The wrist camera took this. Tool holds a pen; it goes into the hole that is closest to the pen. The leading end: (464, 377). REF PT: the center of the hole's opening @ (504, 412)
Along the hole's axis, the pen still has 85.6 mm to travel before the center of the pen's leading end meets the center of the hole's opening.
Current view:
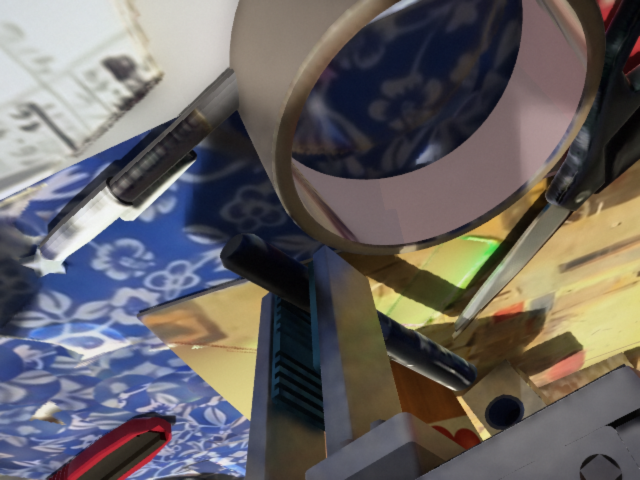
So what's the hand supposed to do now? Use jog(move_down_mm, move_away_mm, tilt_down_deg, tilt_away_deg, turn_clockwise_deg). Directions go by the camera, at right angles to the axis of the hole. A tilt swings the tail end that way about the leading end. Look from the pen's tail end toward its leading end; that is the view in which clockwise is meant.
jog(5.8, 7.7, 0, -7, 0)
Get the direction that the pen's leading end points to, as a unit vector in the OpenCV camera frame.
[0.67, 0.45, 0.59]
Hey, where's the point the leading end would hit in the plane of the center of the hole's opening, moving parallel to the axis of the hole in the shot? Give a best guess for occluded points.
(520, 410)
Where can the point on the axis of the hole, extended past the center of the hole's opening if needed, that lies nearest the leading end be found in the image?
(445, 381)
